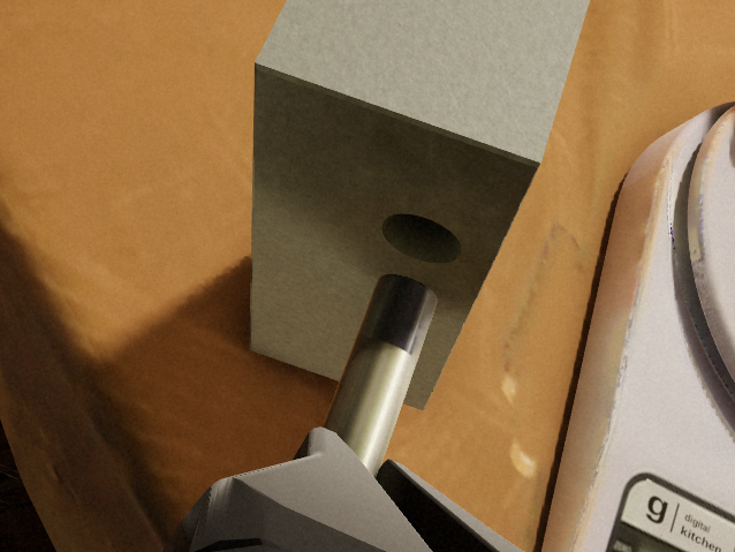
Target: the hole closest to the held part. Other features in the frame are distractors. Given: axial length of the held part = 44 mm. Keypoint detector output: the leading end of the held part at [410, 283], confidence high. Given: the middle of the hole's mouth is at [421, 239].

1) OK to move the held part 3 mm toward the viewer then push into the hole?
No. That move goes the wrong way. Tilt the held part's back end 2° toward the viewer, pivoting on its leading end. Move the held part 3 mm away from the viewer. Then guide it straight in.
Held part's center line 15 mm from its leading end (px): [380, 366]
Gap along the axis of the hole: 10 mm
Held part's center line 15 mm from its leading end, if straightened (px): [381, 365]
